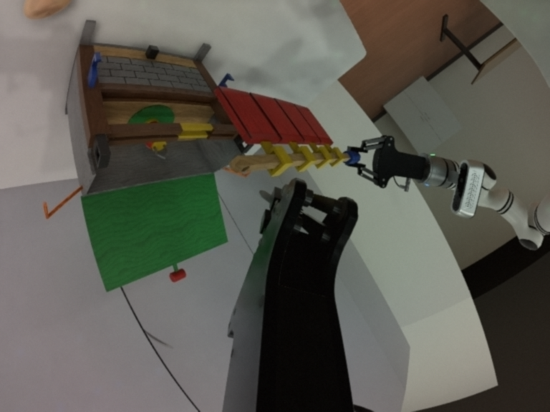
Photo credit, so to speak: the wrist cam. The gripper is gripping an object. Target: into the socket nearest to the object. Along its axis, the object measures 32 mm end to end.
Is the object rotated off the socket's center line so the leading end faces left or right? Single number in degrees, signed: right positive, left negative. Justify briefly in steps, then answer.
Leading end at [259, 191]
10 mm back along its center line: [270, 199]
If it were straight, that would be at [267, 203]
The difference has a component of 4.9 px right
At about 1.5 px/mm, that's 4.9 / 1.5 = 3.3 mm
Its tail end leans asin(3.3 / 10) = 19° that way, so its leading end points left
Final answer: -19
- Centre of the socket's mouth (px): [245, 168]
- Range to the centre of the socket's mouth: 17.6 cm
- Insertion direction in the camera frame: [-0.52, -0.84, 0.16]
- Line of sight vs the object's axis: 60°
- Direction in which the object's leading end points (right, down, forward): [-0.72, -0.54, 0.43]
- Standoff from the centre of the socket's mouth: 20.0 mm
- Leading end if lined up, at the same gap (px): [259, 192]
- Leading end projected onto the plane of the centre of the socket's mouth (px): [245, 167]
